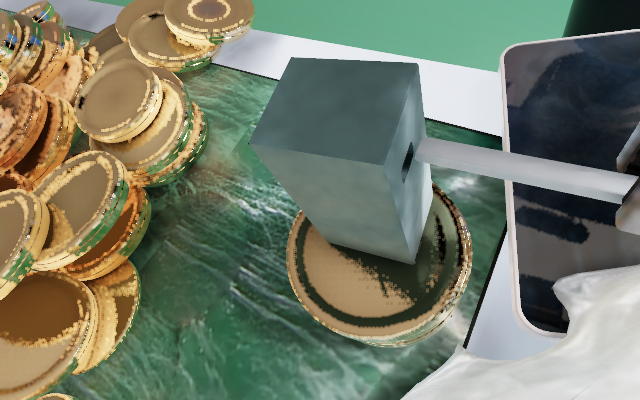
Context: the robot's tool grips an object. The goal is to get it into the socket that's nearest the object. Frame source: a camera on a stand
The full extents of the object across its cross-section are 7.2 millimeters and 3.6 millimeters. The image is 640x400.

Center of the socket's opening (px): (407, 162)
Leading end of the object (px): (417, 148)
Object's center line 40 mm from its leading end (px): (585, 181)
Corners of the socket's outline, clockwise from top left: (411, 138), (414, 153), (403, 186), (400, 172)
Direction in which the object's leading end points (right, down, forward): [-0.90, -0.25, 0.37]
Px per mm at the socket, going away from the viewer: 0.8
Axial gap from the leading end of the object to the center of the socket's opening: 1.8 mm
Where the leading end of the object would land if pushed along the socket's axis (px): (411, 147)

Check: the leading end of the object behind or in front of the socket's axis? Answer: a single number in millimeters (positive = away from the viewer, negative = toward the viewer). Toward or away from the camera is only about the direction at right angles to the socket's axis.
1.4

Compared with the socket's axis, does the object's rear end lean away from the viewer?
Yes

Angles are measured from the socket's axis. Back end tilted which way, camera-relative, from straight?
Away from the camera.

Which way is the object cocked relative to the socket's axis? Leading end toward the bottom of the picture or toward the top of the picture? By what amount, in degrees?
Up, 3°

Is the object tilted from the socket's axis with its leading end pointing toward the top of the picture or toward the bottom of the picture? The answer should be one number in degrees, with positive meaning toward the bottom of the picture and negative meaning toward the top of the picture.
-3
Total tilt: 4°
